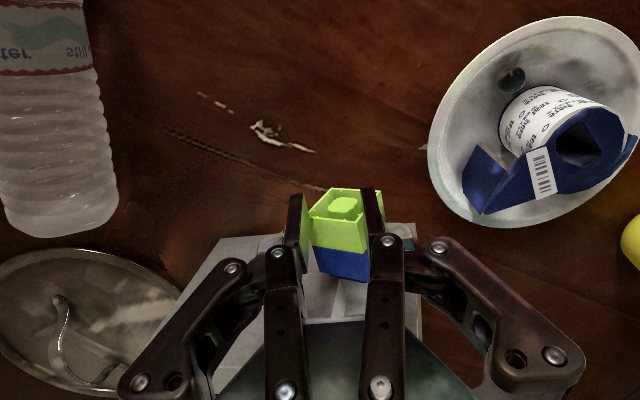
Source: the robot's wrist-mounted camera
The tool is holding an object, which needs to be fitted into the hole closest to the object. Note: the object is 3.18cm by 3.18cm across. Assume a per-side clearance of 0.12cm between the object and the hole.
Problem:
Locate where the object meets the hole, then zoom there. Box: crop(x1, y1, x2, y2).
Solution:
crop(250, 180, 470, 400)
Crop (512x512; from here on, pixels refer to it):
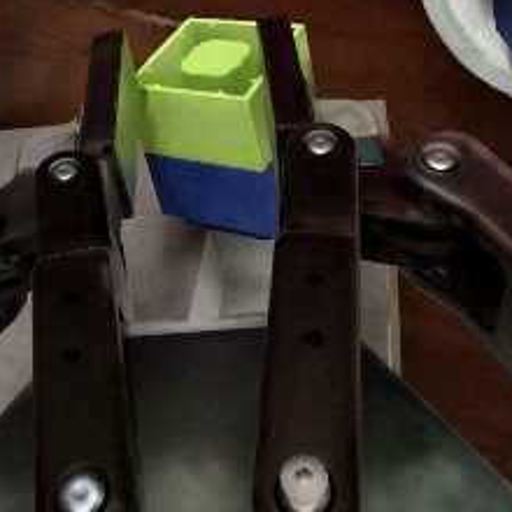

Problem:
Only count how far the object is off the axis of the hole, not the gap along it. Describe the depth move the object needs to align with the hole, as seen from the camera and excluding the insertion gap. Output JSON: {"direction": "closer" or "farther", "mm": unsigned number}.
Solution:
{"direction": "closer", "mm": 19.2}

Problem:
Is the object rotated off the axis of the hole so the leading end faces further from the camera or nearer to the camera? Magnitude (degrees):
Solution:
Nearer, 1°

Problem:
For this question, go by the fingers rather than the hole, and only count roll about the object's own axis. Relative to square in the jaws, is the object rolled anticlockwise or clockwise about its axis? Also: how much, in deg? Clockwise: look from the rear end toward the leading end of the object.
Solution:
Clockwise, 29°

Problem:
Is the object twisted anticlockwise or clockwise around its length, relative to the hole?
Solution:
Clockwise

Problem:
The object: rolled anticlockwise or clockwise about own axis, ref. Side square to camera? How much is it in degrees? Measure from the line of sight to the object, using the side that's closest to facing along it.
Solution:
Clockwise, 34°

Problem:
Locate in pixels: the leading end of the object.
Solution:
(248, 198)

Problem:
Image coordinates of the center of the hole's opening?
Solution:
(266, 277)

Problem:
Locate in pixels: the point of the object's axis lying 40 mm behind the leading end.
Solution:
(217, 65)

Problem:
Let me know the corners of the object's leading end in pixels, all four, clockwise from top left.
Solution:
(225, 159), (316, 174), (275, 244), (178, 223)

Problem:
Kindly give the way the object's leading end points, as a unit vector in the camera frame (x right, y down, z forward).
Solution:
[0.23, 0.86, 0.46]

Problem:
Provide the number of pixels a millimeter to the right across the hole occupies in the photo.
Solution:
4.2

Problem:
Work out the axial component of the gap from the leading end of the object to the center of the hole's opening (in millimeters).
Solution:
8.6 mm

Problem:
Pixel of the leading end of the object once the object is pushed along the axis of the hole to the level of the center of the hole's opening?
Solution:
(254, 223)
